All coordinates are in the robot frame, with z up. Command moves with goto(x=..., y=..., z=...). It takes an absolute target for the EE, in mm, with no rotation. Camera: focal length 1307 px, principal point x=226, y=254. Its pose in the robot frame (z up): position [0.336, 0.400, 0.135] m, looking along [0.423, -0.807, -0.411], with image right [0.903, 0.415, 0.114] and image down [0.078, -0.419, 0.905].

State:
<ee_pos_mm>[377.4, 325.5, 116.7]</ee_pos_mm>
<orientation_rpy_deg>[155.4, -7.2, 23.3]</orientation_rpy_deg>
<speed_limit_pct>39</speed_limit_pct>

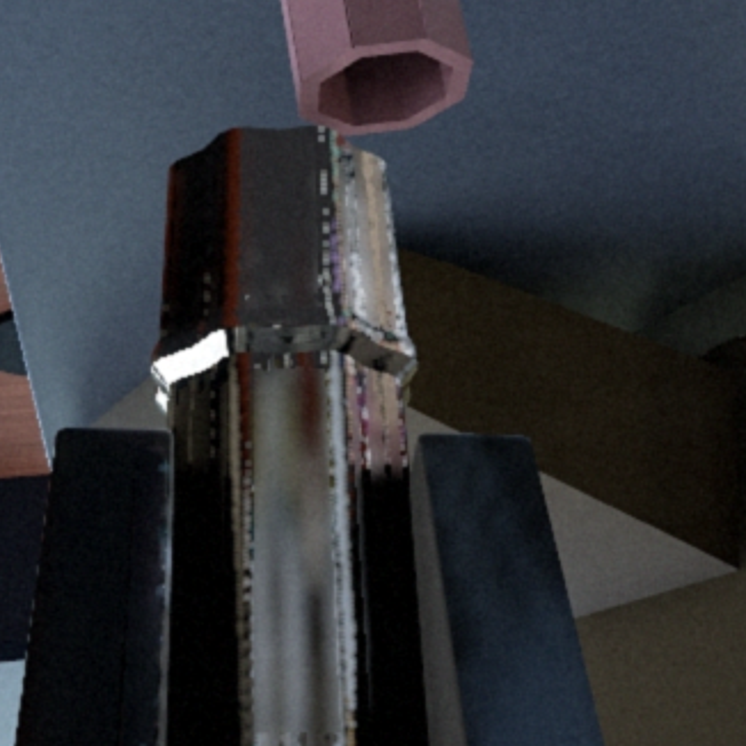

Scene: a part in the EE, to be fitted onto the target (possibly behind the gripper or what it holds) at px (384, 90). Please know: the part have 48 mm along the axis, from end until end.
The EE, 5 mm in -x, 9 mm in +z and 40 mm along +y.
goto(x=372.4, y=365.5, z=125.7)
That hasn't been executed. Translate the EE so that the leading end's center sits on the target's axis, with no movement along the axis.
goto(x=383.7, y=332.4, z=116.7)
